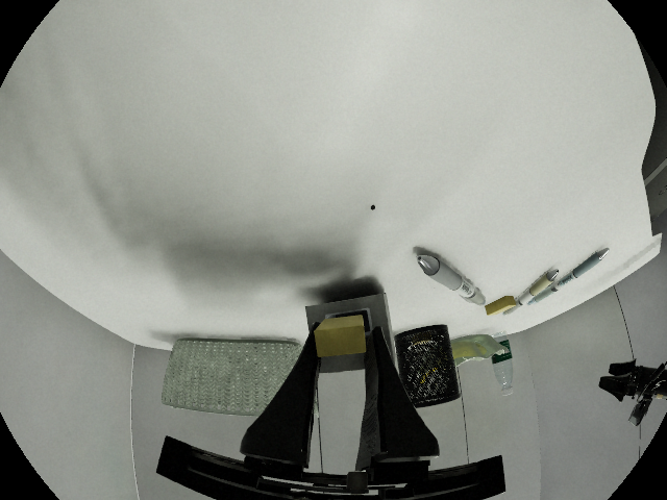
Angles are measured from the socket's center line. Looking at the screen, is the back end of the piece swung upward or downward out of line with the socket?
downward

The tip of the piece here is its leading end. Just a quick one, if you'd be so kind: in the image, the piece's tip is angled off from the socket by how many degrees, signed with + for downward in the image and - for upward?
-5°

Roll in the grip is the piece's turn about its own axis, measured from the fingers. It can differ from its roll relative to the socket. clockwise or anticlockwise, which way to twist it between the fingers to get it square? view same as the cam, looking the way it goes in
clockwise

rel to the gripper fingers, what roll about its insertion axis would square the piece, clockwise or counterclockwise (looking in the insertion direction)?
clockwise

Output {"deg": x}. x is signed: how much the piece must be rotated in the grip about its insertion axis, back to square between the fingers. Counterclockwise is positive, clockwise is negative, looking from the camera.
{"deg": -12}

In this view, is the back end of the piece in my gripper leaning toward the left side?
No

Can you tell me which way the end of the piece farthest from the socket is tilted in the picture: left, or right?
Right

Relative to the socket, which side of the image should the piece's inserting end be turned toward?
Right

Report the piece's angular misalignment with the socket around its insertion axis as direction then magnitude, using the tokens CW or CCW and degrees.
CW 3

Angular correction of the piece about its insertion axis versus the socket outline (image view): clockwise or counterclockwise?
counterclockwise
